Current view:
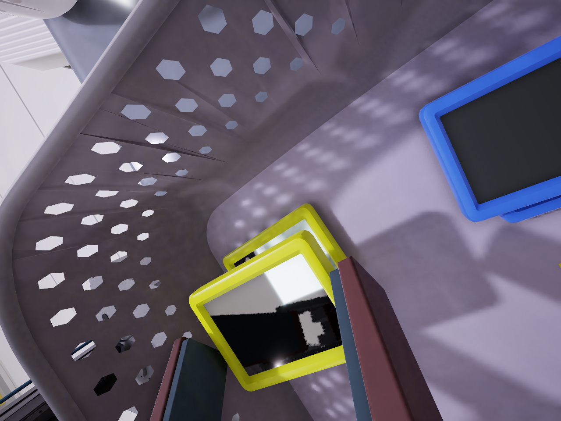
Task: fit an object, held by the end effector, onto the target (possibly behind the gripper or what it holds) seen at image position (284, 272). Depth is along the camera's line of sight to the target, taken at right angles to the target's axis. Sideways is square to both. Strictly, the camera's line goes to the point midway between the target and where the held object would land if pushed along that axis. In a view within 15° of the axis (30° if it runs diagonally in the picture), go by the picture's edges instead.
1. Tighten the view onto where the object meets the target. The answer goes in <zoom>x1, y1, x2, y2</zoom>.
<zoom>200, 110, 480, 390</zoom>
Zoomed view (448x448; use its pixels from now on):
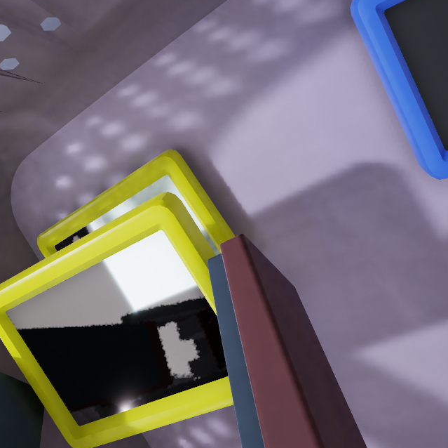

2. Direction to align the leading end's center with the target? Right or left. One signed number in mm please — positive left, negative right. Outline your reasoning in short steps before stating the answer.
Leading end at (125, 322), target at (134, 260)
Gap along the axis ≈ 28.0 mm
Pushed straight on, it lands at (159, 265)
Its miss has a component of 22.8 px right
Scale that way ≈ 3.64 px/mm
Offset = 22.8 / 3.64 = 6.3 mm
Answer: 6.3

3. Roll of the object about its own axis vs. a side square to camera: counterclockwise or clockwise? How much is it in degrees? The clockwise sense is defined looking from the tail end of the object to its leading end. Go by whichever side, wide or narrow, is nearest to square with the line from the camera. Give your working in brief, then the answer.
Across its leading end, its midline runs from (73, 241) to (176, 401)
Square to the camera, that would run from (47, 270) to (209, 378)
So it's rolled about 29° clockwise
Answer: clockwise, 29°

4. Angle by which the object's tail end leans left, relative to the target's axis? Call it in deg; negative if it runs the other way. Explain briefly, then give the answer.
Leading end at (125, 322)
10 mm back along its center line: (108, 350)
If it were straight, that would be at (108, 350)
The difference has a component of 0.3 px right
At about 5.2 px/mm, that's 0.3 / 5.2 = 0.1 mm
Its tail end leans asin(0.1 / 10) = 1° that way, so its leading end points left
Answer: -1

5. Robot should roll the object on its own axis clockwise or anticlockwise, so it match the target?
anticlockwise

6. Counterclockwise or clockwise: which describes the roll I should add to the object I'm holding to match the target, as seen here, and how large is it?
Counterclockwise, 2°.
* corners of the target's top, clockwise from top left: (30, 241), (168, 150), (258, 284), (106, 354)
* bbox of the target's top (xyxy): [30, 150, 258, 354]
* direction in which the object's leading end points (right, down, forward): [0.32, -0.22, 0.92]
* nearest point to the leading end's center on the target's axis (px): (95, 314)
